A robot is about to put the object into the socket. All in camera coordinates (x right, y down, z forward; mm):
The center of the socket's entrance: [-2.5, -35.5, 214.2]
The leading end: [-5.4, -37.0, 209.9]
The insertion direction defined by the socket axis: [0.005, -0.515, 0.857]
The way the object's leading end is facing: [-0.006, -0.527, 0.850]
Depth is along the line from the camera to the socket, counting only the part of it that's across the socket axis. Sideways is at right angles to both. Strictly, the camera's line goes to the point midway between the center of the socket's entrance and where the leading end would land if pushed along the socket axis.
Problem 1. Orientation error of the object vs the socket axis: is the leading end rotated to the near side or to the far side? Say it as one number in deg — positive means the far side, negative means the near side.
-1
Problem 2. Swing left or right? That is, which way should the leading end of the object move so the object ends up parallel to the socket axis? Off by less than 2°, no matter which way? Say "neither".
neither
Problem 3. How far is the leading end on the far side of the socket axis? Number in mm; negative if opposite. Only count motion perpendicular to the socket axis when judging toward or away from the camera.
-3
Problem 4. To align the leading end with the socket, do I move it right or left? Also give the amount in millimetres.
right, 3 mm
